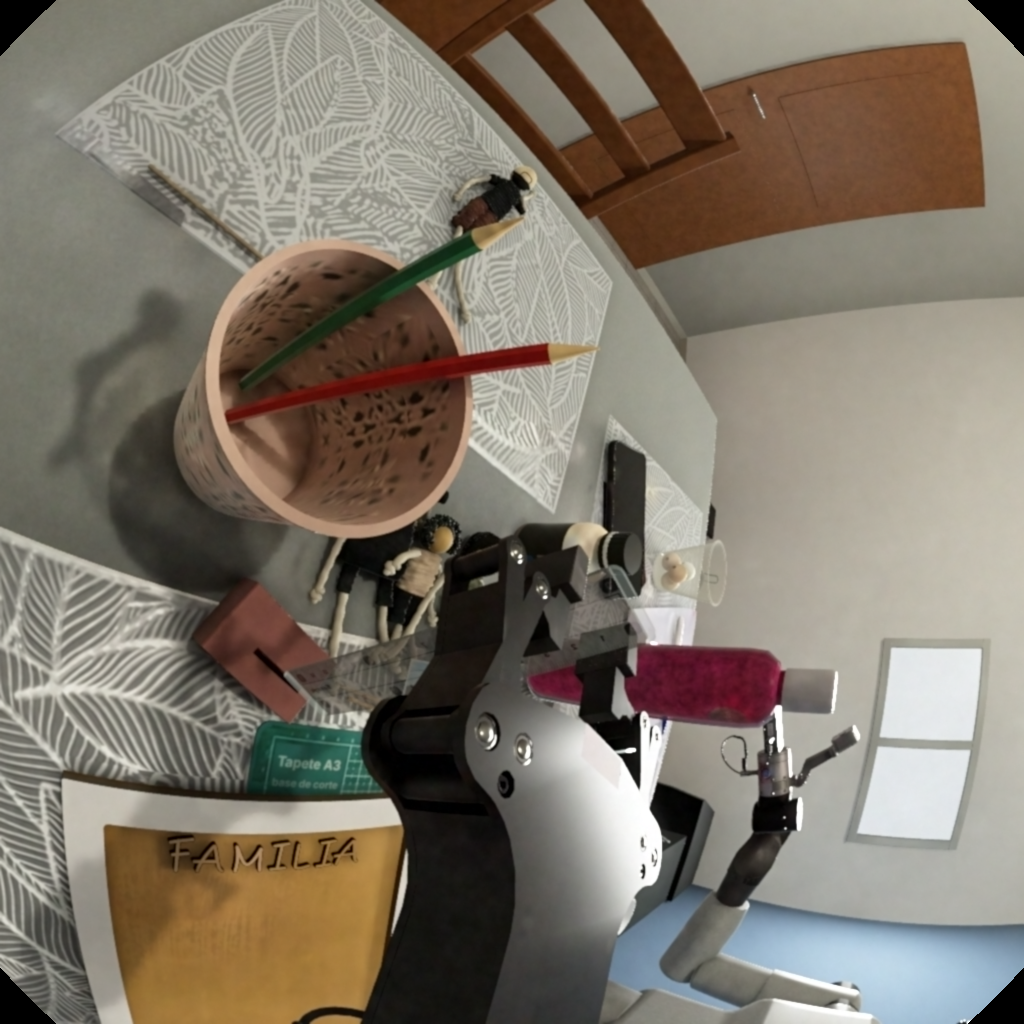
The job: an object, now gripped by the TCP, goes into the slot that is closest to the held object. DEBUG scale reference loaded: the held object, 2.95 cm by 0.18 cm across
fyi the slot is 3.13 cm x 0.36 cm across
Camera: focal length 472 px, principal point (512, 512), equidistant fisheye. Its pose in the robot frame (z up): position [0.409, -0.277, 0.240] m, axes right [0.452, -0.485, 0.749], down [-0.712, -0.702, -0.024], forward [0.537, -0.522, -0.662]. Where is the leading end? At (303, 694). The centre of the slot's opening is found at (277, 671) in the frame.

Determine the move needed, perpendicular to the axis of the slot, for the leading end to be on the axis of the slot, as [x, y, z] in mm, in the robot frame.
[1.9, 16.9, 0.0]

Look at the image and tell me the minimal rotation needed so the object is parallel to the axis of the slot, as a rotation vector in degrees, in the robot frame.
[5, -24, 0]

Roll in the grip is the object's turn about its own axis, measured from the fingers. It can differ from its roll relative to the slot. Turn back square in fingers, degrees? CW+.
-8°

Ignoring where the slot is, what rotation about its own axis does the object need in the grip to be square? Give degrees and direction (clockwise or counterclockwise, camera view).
8° counterclockwise
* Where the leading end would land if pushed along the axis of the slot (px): (300, 692)

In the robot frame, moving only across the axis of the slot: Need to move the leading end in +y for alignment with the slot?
Yes
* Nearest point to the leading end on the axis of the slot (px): (279, 672)

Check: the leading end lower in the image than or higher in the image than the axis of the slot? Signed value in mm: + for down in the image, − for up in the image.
13

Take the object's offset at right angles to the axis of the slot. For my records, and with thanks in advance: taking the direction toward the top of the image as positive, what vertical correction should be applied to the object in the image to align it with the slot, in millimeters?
+13 mm

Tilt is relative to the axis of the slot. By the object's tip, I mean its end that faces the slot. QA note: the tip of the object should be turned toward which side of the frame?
Right

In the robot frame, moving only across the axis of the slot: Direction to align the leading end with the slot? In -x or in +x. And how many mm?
+x, 2 mm

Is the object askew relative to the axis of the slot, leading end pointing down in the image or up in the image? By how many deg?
Down, 21°

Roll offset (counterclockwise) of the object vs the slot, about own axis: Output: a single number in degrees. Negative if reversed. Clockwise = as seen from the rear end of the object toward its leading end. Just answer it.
-8

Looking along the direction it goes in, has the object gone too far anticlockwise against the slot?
No
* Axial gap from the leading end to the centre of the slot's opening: 3 mm
